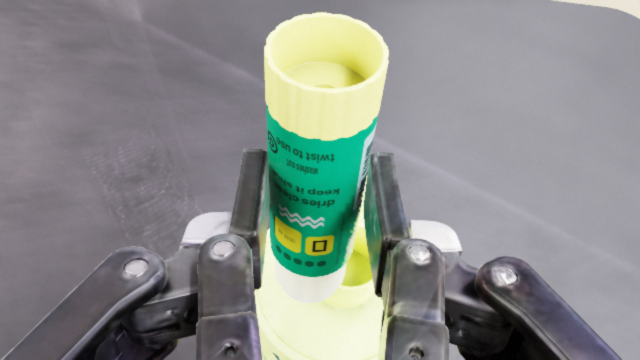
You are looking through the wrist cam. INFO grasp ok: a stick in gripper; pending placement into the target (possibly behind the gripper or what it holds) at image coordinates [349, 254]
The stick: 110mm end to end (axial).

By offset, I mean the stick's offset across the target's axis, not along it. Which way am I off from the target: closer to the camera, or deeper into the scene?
Closer to the camera.
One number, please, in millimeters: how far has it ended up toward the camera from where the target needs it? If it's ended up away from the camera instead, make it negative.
+16 mm
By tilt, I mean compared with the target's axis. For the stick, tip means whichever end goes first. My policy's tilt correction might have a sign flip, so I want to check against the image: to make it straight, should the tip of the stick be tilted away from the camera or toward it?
The tip should be tilted away from the camera.
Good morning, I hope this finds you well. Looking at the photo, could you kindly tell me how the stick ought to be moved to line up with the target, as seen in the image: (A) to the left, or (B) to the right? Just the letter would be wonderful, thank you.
B
